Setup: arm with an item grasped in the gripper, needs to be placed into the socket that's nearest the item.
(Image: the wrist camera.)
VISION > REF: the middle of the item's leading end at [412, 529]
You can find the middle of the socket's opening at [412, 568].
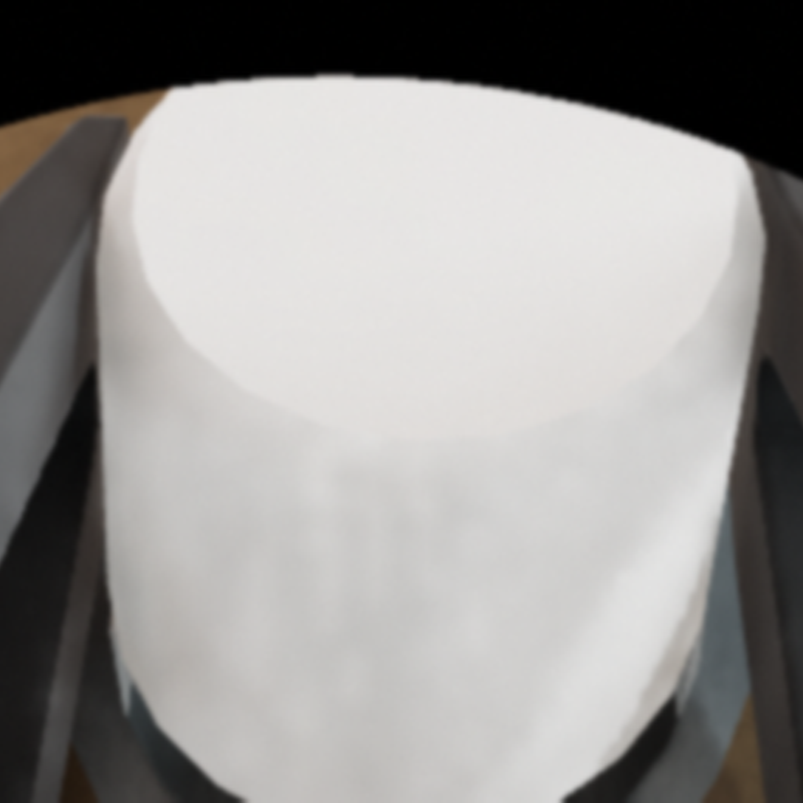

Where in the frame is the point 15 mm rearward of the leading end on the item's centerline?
[423, 360]

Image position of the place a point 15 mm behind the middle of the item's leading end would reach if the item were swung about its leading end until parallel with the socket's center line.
[421, 387]

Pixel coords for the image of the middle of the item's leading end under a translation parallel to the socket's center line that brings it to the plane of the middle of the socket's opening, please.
[410, 572]

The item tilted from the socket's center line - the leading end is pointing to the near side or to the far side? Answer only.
near side

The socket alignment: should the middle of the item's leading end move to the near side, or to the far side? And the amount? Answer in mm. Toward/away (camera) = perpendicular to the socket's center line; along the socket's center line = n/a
0 mm
